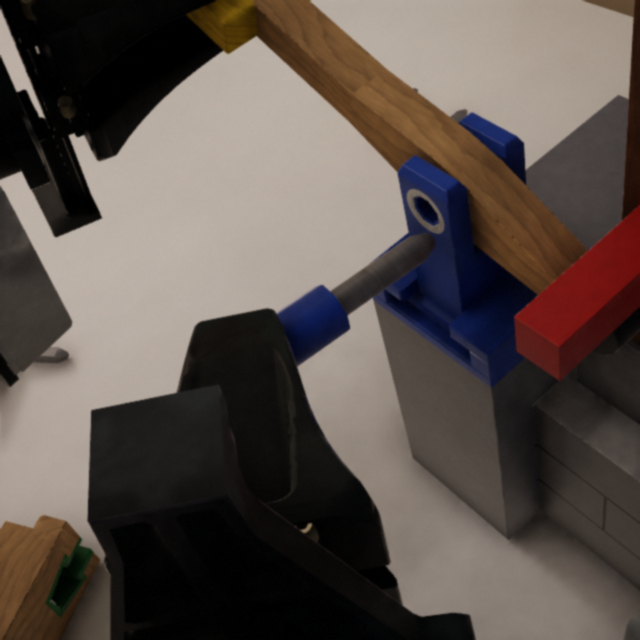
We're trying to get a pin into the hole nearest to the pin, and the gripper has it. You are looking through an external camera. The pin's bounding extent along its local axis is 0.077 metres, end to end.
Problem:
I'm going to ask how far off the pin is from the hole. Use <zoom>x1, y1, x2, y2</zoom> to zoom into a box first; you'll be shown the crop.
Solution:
<zoom>390, 170, 540, 320</zoom>
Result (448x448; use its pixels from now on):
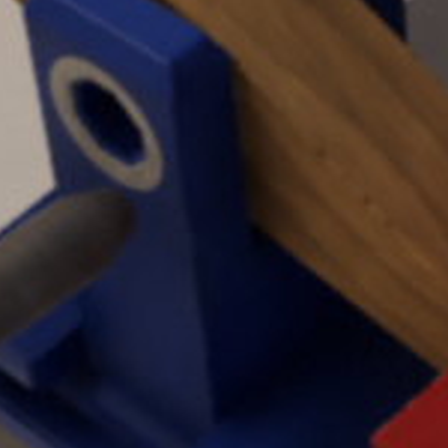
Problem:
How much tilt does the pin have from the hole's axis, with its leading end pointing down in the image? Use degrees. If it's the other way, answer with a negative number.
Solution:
+4
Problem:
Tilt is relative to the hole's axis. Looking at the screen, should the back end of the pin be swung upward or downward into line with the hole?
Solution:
downward
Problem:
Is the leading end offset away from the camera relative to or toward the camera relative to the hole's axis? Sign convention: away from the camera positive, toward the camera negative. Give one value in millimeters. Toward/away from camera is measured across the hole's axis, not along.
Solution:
-3
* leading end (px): (122, 206)
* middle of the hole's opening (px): (106, 123)
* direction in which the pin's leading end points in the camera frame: [0.79, -0.55, 0.27]
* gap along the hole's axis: 5 mm
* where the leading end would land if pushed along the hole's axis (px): (162, 174)
